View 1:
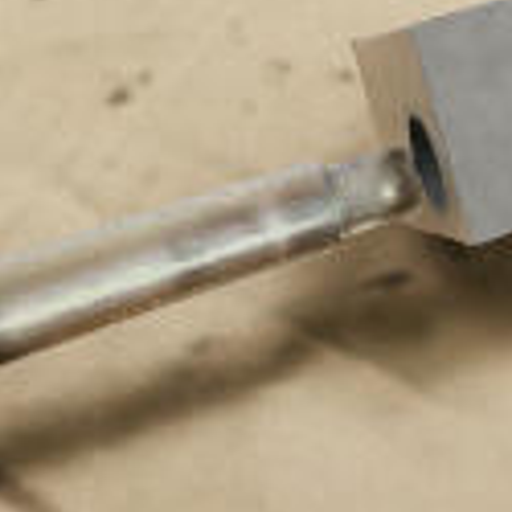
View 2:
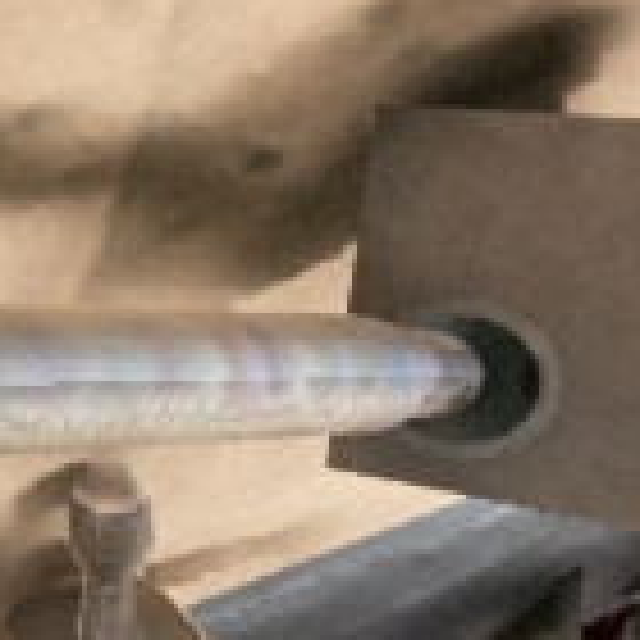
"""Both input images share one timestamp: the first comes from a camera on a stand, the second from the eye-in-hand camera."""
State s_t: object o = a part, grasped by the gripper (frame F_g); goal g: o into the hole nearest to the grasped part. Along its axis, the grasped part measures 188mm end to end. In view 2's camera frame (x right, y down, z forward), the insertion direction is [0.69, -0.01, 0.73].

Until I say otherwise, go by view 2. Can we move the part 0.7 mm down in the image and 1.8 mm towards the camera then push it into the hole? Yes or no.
Yes. It's already straight, so go ahead.
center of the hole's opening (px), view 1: (426, 162)
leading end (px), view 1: (410, 178)
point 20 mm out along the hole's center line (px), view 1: (324, 196)
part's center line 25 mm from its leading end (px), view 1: (281, 219)
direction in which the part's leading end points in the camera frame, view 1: [0.89, -0.29, 0.35]
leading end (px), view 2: (427, 372)
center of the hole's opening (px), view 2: (458, 379)
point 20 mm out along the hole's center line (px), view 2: (365, 377)
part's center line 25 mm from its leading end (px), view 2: (307, 376)
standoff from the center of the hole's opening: 3.6 mm
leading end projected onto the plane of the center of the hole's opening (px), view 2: (443, 372)
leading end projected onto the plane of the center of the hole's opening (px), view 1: (428, 172)
